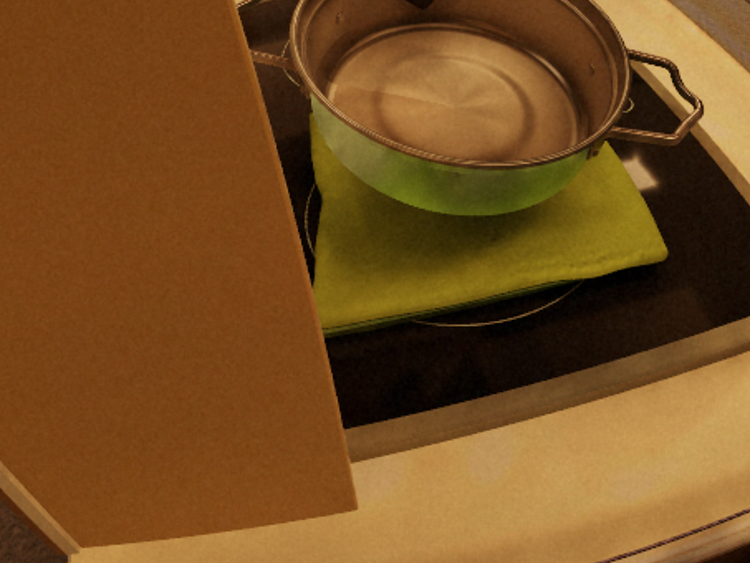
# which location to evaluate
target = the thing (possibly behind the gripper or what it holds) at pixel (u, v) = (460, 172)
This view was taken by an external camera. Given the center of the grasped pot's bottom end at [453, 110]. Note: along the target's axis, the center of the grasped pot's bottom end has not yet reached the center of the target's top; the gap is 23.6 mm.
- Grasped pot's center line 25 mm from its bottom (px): [461, 46]
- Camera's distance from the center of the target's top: 24.7 cm
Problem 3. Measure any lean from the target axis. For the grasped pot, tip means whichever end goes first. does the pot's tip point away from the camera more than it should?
yes
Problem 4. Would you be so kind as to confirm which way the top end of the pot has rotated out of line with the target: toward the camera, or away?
Toward
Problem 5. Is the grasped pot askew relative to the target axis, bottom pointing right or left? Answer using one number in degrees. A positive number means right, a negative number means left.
-10
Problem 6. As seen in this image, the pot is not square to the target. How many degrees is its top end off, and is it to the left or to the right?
10 degrees, to the right
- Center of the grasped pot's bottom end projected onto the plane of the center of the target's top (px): [457, 169]
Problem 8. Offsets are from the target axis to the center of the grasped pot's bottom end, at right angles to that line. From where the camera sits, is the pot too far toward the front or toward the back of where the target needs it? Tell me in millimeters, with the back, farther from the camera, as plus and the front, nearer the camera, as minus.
+1.4 mm
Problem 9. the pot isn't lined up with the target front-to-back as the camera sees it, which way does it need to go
forward, toward the camera
